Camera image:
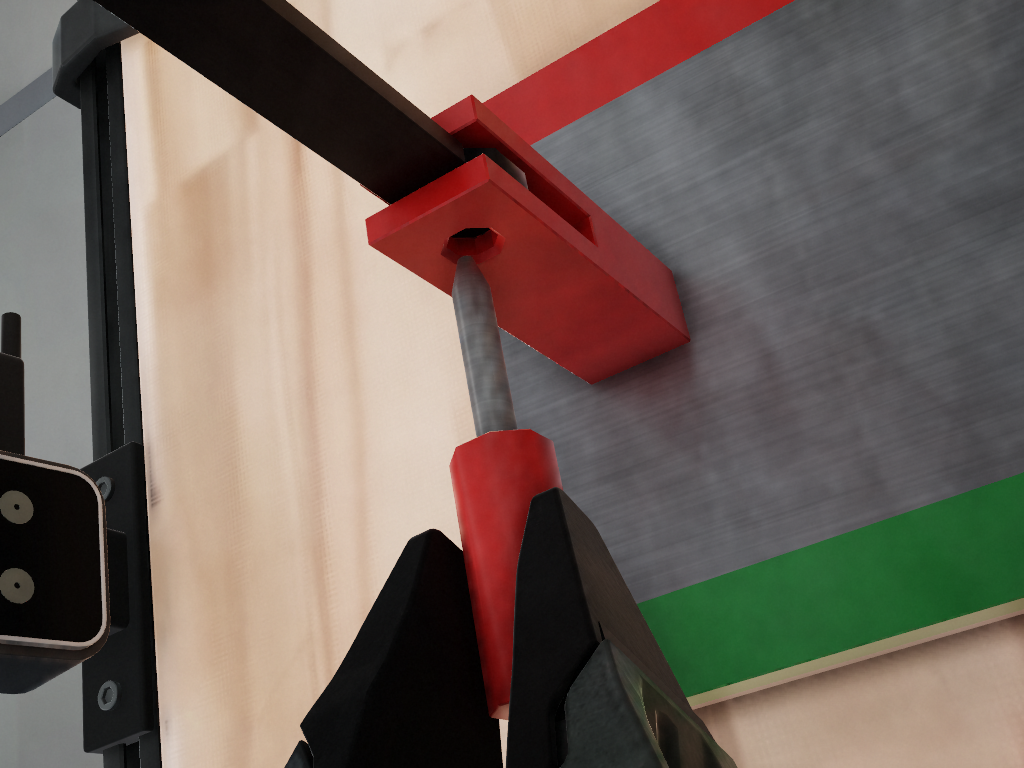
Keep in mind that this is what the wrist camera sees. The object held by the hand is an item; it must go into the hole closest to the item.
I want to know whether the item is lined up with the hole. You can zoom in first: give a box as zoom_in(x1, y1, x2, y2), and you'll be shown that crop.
zoom_in(380, 210, 620, 450)
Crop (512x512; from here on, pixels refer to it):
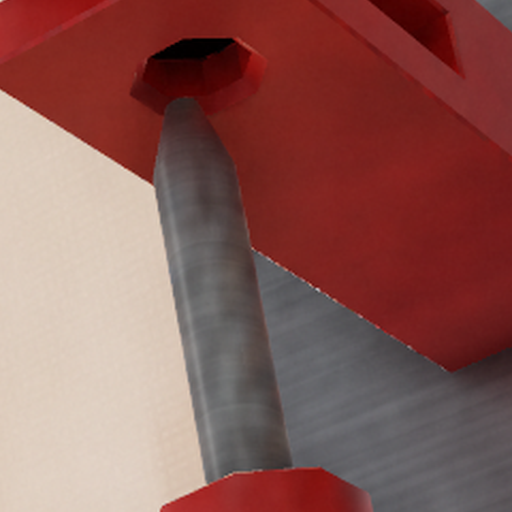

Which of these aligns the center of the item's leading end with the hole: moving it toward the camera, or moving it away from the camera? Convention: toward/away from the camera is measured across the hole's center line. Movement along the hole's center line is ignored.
toward

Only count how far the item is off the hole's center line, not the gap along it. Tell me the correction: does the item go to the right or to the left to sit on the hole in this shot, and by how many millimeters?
To the right, 2 millimeters

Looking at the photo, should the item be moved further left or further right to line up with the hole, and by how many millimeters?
Further right, 2 mm

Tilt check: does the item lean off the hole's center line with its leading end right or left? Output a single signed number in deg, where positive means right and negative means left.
0
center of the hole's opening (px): (198, 76)
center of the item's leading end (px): (181, 104)
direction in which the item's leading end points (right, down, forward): [-0.17, -0.87, 0.46]
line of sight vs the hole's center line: 56 degrees

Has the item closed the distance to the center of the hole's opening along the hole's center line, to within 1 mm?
yes
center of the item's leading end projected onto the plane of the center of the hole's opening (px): (180, 98)
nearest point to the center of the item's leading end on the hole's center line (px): (200, 83)
